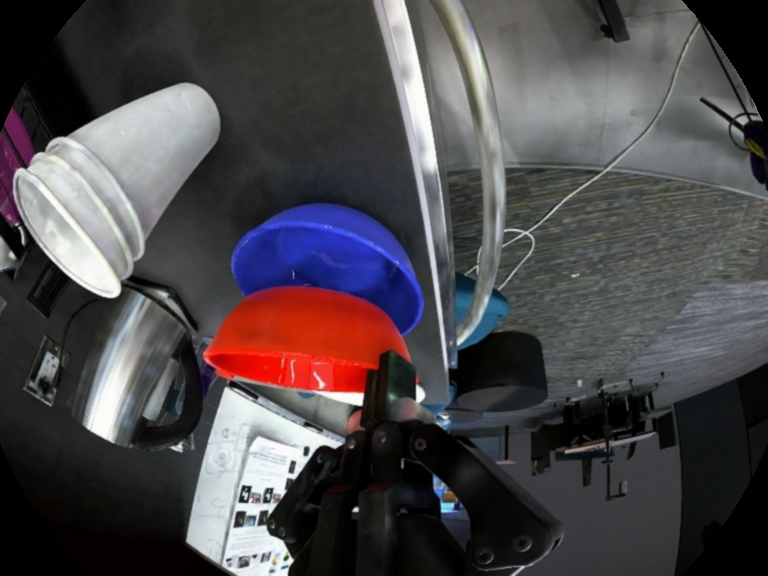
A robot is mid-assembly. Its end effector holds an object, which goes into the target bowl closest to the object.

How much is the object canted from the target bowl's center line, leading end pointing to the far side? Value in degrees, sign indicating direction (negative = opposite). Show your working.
Leading end at (316, 317)
30 mm back along its center line: (311, 359)
If it were straight, that would be at (304, 356)
The difference has a component of 1.9 px to the far side
At about 0.5 px/mm, that's 1.9 / 0.5 = 3.8 mm
Its rear end leans asin(3.8 / 30) = 7° that way, so its leading end points to the near side
Answer: -7
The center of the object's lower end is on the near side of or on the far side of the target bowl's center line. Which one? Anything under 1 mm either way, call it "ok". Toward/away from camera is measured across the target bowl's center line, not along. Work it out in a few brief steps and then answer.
Leading end at (316, 317), target bowl at (322, 300)
Gap along the axis ≈ 10.9 mm
Pushed straight in, it lands at (320, 304)
Its miss has a component of 4.6 px to the far side
Scale that way ≈ 0.72 px/mm
Offset = 4.6 / 0.72 = 6.4 mm
Answer: Far side
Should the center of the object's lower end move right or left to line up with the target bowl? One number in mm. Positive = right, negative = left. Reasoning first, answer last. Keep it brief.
Leading end at (316, 317), target bowl at (322, 300)
Gap along the axis ≈ 10.9 mm
Pushed straight in, it lands at (320, 304)
Its miss has a component of 0.7 px left
Scale that way ≈ 1.4 px/mm
Offset = 0.7 / 1.4 = 0.5 mm
Answer: +0.5
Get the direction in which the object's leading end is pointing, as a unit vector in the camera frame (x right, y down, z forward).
[0.02, -0.89, 0.45]
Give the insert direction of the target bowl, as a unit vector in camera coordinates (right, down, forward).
[0.14, -0.79, 0.60]
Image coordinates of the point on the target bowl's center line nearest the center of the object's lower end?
(318, 313)
